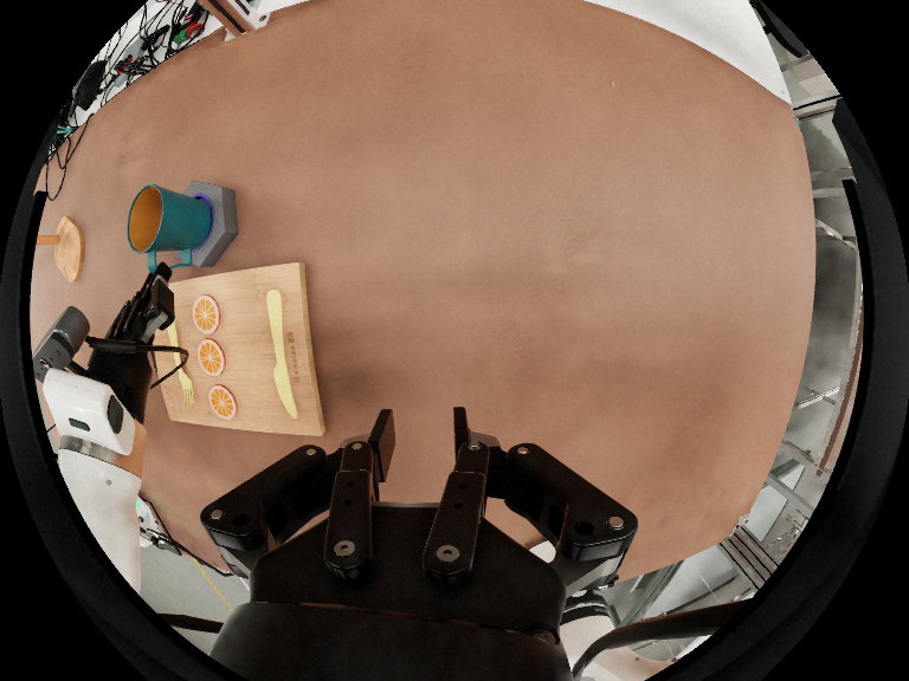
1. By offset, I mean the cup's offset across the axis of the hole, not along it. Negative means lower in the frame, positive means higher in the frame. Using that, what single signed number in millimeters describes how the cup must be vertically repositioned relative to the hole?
+4 mm
